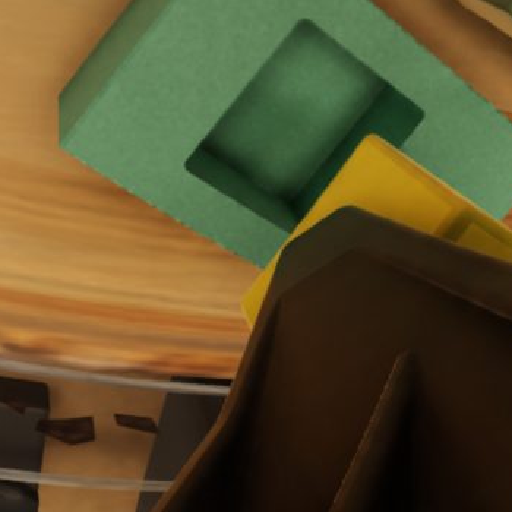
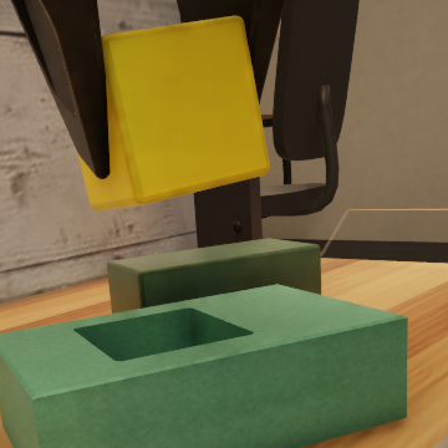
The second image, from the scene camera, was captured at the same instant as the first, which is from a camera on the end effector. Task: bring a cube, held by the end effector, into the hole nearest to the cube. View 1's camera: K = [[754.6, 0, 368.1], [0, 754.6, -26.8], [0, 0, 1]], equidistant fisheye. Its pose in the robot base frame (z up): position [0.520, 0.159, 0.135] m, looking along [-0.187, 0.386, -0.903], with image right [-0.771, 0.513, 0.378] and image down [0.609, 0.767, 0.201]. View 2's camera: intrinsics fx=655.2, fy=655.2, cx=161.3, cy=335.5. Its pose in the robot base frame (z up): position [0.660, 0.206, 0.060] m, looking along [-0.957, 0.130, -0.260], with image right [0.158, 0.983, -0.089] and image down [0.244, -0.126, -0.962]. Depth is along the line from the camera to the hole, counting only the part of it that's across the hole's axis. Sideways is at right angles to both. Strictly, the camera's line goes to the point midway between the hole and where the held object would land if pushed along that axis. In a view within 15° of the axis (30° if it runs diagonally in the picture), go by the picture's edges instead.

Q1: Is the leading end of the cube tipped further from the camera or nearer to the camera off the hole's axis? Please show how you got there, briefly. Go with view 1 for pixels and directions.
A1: Leading end at (377, 264)
10 mm back along its center line: (405, 296)
If it were straight, that would be at (407, 303)
The difference has a component of 7.0 px nearer to the camera
At about 5.42 px/mm, that's 7.0 / 5.42 = 1.3 mm
Its tail end leans asin(1.3 / 10) = 7° that way, so its leading end points further from the camera
Answer: further

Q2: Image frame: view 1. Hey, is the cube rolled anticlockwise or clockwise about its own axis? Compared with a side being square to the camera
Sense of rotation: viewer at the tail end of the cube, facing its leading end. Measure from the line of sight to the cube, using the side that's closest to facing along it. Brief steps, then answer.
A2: Across its leading end, its midline runs from (315, 344) to (441, 180)
Square to the camera, that would run from (296, 330) to (457, 196)
So it's rolled about 15° anticlockwise
Answer: anticlockwise

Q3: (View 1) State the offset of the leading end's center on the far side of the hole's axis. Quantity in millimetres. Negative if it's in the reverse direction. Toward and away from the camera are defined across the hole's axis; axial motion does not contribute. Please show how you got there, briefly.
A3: View 1: leading end at (377, 264), hole at (309, 140)
View 2: leading end at (176, 194), hole at (158, 331)
Let g be the gap along the axis, d the offset away from view 1's camera, and s the offset to the right in view 1
s ≈ -3.3 mm
In view 1 it looks 19.8 mm out along the axis: 0.5 g + 0.86 d + 0.02 s = 19.8
In view 2 it looks 27.6 mm out along the axis: 0.97 g + 0.02 d + 0.25 s = 27.6
Solving: g = 29.2 mm, d = 6.1 mm
Answer: 6.1

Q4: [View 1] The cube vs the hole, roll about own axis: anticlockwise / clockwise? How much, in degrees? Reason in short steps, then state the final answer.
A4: Across its leading end, its midline runs from (315, 344) to (441, 180)
Matched to the hole, that would run from (314, 344) to (441, 180)
So it's rolled about 1° anticlockwise
Answer: 1° anticlockwise

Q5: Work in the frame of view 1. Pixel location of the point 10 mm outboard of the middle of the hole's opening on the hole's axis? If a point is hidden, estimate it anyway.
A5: (329, 165)

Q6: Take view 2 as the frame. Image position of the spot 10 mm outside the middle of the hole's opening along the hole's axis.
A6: (154, 286)

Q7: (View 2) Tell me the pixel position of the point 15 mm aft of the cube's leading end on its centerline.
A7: (160, 119)

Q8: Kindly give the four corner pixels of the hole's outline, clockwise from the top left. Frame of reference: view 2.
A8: (72, 329), (190, 307), (256, 333), (116, 362)

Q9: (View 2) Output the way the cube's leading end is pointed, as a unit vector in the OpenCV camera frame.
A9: [0.22, 0.95, 0.23]

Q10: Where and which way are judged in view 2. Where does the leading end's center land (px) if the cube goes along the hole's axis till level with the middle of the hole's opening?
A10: (187, 331)

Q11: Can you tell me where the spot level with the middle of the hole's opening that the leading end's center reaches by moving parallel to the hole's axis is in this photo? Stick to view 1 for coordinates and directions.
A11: (311, 175)
